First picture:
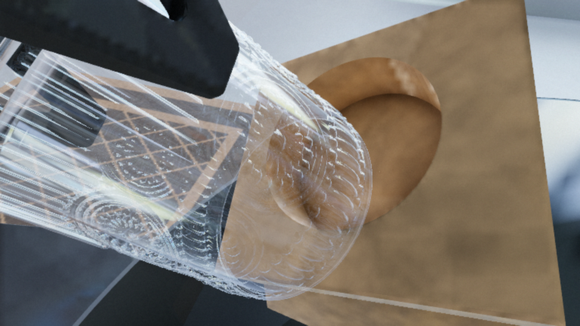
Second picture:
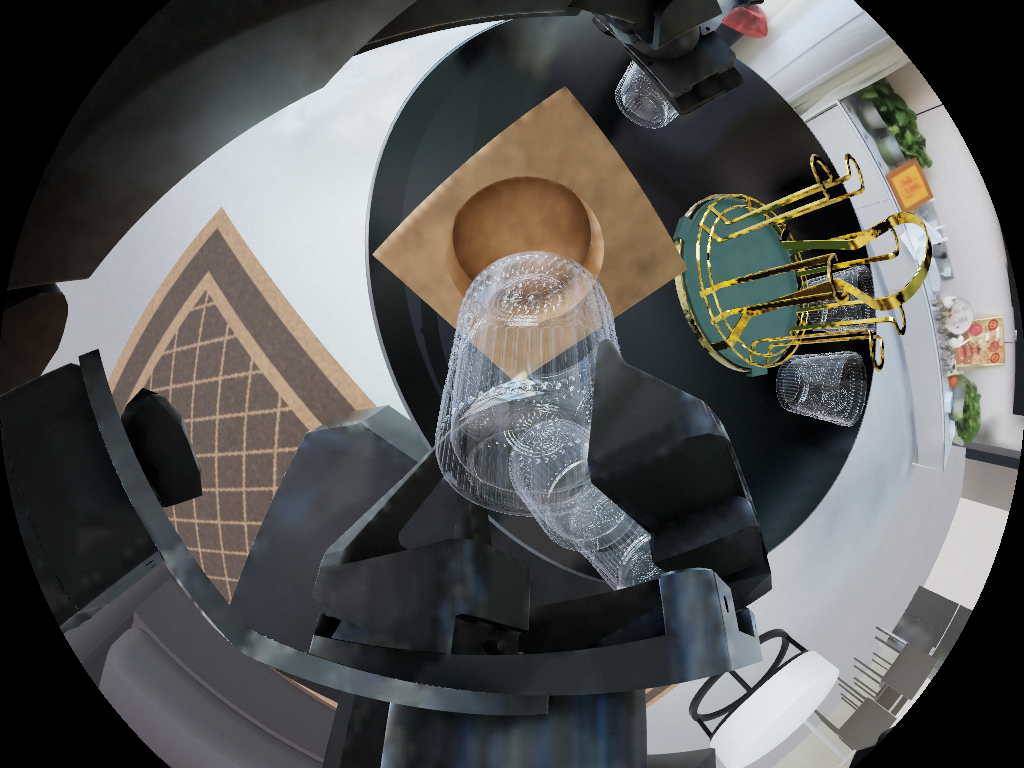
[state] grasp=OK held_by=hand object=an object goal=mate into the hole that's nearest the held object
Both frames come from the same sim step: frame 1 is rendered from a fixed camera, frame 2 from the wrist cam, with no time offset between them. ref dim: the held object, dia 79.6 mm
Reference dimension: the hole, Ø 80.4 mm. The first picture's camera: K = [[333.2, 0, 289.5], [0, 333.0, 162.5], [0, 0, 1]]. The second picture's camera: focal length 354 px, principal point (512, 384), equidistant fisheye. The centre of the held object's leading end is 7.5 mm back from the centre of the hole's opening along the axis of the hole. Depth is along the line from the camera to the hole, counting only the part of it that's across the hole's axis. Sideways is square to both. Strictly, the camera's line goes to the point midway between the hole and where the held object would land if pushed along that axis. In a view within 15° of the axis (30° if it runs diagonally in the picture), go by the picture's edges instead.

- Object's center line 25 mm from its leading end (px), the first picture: (240, 172)
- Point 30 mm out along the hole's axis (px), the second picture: (530, 277)
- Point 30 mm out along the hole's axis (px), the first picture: (301, 98)
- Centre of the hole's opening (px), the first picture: (340, 136)
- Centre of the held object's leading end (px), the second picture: (535, 320)
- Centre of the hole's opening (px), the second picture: (525, 255)
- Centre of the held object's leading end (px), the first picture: (284, 198)
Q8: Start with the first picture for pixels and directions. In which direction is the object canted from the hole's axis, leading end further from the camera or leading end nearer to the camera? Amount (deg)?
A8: 4.8° nearer
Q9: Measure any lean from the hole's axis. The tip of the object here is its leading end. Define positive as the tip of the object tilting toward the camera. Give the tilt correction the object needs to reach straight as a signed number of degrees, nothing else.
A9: -4.8
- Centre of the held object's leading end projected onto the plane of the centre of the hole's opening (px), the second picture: (534, 313)
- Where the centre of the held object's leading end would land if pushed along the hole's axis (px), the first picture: (294, 203)
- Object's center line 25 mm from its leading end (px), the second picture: (535, 346)
